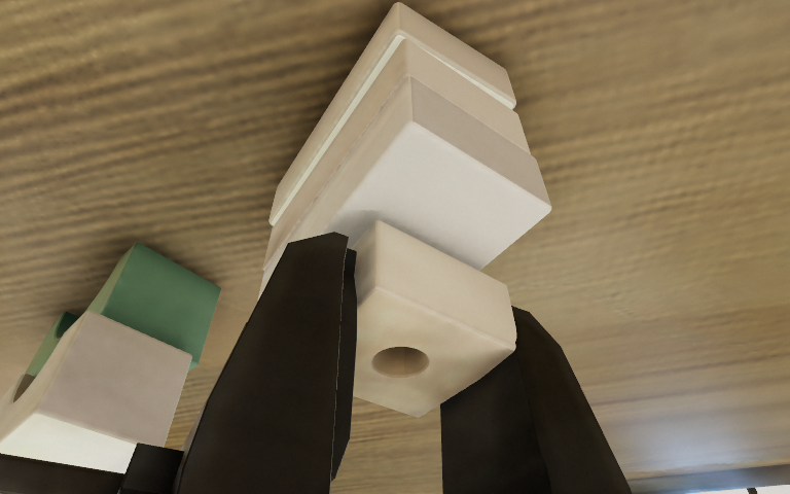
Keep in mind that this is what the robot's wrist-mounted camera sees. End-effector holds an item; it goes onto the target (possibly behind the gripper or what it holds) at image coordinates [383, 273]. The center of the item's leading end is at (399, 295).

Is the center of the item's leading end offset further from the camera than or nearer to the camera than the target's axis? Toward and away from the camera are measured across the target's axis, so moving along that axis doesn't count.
further

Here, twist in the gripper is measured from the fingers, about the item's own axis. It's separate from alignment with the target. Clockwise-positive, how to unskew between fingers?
-8°

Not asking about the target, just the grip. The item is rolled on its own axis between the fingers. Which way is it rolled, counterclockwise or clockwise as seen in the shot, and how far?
Clockwise, 8°

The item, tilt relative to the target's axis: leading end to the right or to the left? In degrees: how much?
0°

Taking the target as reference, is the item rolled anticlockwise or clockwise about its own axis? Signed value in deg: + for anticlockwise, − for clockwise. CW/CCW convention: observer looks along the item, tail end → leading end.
-1

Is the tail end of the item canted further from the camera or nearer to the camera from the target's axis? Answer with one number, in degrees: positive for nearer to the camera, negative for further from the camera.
0

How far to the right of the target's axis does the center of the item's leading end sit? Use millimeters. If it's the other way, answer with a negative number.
3.0

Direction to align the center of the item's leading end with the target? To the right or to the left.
left

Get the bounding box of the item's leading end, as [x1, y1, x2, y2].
[295, 216, 508, 354]

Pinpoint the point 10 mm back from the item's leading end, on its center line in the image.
(400, 338)

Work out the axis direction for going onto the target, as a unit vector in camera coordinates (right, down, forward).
[0.00, -0.72, 0.70]

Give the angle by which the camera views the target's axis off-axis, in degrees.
49

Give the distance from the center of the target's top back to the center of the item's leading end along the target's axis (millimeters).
2.3

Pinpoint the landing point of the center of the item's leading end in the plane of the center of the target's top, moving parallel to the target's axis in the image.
(399, 286)

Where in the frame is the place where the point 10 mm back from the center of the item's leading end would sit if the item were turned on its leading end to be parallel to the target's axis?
(399, 338)

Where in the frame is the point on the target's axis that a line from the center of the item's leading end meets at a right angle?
(383, 282)

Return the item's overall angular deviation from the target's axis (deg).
1
